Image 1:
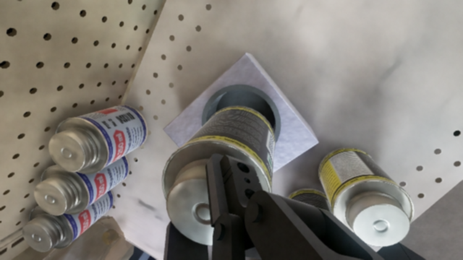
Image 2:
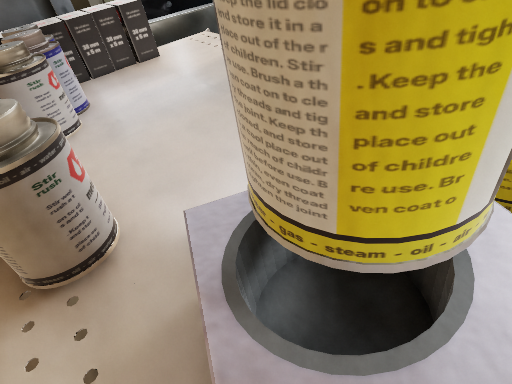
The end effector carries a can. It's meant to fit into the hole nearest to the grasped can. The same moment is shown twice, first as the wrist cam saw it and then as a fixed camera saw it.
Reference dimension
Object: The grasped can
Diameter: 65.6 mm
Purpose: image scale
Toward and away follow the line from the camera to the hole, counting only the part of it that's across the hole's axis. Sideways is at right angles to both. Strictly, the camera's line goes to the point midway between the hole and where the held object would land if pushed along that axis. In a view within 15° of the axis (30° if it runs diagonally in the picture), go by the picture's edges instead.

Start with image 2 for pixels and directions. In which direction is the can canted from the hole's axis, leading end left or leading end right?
left
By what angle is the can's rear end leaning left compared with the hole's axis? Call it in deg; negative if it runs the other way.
-3
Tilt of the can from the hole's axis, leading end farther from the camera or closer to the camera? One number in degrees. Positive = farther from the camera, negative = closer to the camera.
2
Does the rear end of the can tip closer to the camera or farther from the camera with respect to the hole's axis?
closer
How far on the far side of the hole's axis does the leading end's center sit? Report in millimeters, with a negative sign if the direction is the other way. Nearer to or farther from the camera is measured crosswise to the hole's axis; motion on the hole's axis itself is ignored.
1.8
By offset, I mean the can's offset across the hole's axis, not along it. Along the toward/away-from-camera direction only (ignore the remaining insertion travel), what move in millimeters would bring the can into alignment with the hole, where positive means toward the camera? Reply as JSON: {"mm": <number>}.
{"mm": 1.8}
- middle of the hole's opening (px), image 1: [239, 125]
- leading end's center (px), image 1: [238, 141]
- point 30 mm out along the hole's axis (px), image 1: [234, 133]
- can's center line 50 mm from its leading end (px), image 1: [226, 168]
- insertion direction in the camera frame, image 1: [0.19, -0.28, 0.94]
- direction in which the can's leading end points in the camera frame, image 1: [0.21, -0.33, 0.92]
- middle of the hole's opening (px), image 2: [336, 251]
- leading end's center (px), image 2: [359, 179]
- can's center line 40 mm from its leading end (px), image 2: [371, 35]
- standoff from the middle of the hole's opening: 29.9 mm
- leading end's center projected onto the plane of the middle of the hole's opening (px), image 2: [358, 248]
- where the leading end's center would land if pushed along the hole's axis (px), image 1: [243, 131]
